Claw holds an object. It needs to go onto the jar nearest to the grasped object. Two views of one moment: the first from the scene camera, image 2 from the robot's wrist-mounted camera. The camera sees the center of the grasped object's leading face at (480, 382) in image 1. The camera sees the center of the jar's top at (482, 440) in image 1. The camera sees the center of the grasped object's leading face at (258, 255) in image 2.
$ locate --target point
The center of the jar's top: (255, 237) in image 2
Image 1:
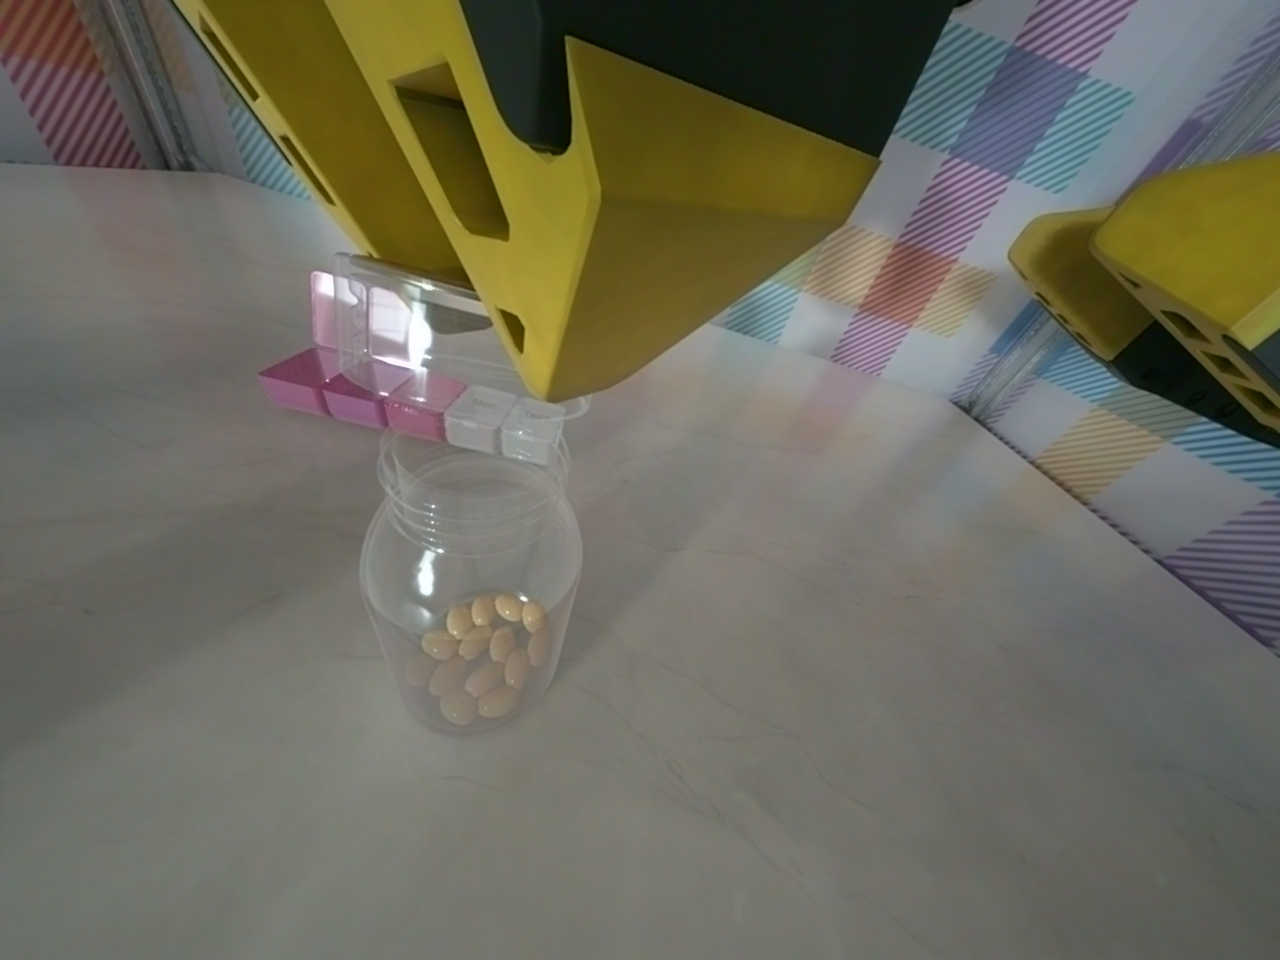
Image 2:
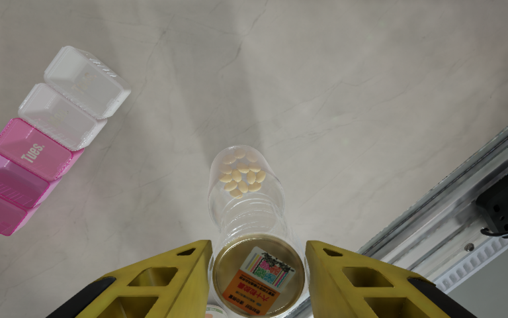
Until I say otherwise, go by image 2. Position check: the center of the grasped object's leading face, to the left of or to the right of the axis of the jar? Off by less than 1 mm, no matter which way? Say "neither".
neither

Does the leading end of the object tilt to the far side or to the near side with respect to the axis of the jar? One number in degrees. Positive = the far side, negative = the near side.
12

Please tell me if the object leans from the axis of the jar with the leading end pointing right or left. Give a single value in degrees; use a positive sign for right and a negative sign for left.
9
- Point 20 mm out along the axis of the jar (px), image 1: (481, 340)
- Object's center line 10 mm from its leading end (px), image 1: (485, 323)
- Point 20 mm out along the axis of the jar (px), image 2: (262, 268)
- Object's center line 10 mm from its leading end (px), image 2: (258, 269)
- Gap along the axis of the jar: 12.3 mm
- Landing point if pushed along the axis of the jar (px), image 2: (254, 237)
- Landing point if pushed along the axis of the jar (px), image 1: (480, 439)
